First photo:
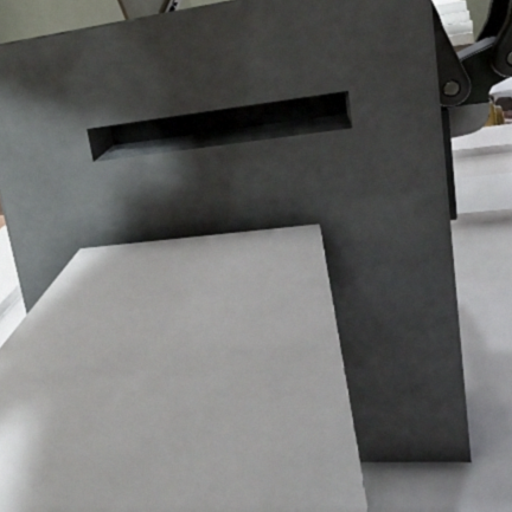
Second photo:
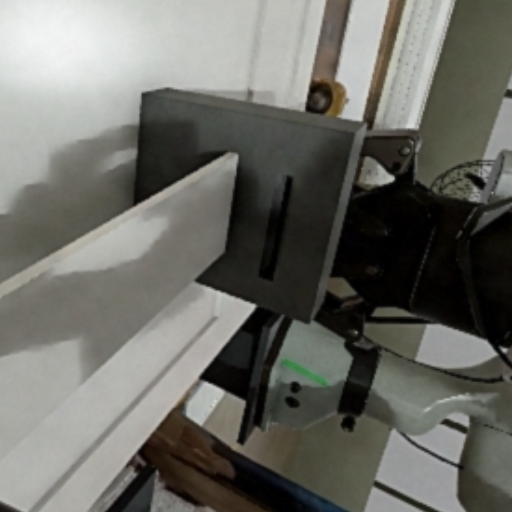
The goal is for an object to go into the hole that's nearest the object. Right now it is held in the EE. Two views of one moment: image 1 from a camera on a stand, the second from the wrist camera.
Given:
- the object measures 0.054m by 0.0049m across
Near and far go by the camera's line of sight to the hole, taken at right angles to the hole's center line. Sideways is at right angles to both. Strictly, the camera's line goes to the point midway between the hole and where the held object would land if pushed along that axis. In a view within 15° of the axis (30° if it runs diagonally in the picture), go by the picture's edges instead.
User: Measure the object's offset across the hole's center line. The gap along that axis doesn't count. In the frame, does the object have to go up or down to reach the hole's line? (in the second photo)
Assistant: It has to go down in the frame.
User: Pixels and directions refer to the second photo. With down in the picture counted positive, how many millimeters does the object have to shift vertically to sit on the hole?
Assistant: 9.6 mm
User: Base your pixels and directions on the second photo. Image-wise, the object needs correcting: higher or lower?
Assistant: Lower
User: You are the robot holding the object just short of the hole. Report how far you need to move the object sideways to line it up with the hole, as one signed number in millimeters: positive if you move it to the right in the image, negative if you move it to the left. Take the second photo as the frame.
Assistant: +24.8 mm
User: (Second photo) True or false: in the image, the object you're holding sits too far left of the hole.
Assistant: True
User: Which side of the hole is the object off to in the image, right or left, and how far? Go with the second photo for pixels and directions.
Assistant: Left, 24.8 mm
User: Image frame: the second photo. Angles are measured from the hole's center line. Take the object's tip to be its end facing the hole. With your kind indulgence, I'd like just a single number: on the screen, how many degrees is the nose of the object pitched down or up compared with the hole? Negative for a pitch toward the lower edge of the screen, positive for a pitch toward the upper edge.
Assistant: +2°
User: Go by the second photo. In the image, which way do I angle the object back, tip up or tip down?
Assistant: Tip down
